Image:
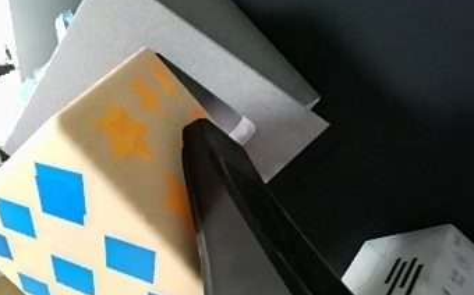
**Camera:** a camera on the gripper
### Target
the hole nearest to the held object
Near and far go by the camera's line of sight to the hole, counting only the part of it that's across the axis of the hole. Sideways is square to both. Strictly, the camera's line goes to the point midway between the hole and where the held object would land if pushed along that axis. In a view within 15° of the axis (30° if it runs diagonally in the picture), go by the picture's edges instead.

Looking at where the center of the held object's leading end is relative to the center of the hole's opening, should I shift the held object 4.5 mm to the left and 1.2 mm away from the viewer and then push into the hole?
No. That move goes the wrong way. Swing the held object's tail end 16° toward the viewer, pivoting on its leading end. Turn it 13° anticlockwise, as seen from its tail end. Shift the held object 4.5 mm to the right and 1.2 mm away from the viewer. Then push it straight in.

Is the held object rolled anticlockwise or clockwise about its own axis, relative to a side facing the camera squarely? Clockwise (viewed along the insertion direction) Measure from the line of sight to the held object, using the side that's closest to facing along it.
Clockwise

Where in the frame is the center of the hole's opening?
[160, 137]

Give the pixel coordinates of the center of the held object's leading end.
[145, 145]

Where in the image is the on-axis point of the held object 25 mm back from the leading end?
[123, 185]

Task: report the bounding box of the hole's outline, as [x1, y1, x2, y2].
[79, 45, 260, 218]

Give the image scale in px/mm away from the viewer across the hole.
2.0

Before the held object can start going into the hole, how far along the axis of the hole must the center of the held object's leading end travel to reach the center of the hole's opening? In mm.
23.7 mm

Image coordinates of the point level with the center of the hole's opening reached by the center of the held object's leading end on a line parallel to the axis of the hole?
[153, 131]
